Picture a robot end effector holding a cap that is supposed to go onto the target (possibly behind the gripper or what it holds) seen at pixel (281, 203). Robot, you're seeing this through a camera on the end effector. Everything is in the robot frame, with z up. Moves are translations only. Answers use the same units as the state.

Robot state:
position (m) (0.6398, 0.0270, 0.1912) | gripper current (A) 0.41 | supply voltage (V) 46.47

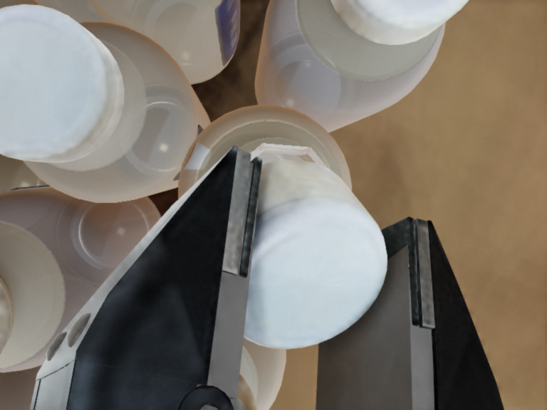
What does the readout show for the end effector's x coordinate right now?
0.6398

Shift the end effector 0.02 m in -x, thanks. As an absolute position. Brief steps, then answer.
Now at (0.6398, 0.0270, 0.1912)
Move by (-0.0200, 0.0000, 0.0000)
x: 0.6398 - 0.0200 = 0.6198
y: 0.0270 + 0.0000 = 0.0270
z: 0.1912 + 0.0000 = 0.1912
=> (0.6198, 0.0270, 0.1912)

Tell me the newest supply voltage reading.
46.47 V
